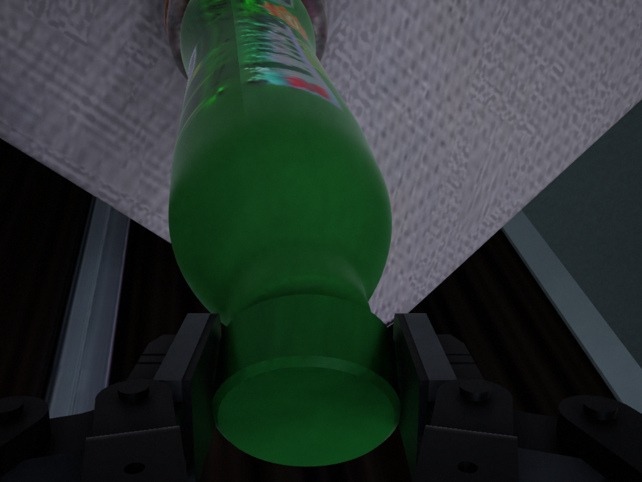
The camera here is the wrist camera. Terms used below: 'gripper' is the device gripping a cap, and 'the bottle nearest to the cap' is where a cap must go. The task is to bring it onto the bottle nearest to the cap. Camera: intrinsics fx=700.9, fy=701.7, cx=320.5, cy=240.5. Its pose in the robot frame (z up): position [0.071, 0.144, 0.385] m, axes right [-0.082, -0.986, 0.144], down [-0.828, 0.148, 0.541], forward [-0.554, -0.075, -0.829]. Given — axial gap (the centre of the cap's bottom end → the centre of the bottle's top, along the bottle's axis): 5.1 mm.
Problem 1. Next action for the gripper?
Swing the cap's back end 9° right and 8° towards the camera, pivoting on its leading end. Then guide it straight on.
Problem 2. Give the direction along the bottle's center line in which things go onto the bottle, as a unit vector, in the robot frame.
[0.00, 0.00, -1.00]
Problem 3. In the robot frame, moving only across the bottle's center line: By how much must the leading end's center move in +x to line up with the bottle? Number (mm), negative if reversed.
0.3
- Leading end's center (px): [307, 354]
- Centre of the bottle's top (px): [303, 338]
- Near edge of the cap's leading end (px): [293, 294]
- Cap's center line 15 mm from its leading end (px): [306, 410]
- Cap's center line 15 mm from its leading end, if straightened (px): [316, 402]
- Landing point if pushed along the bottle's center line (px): [304, 339]
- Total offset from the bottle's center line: 0.3 mm
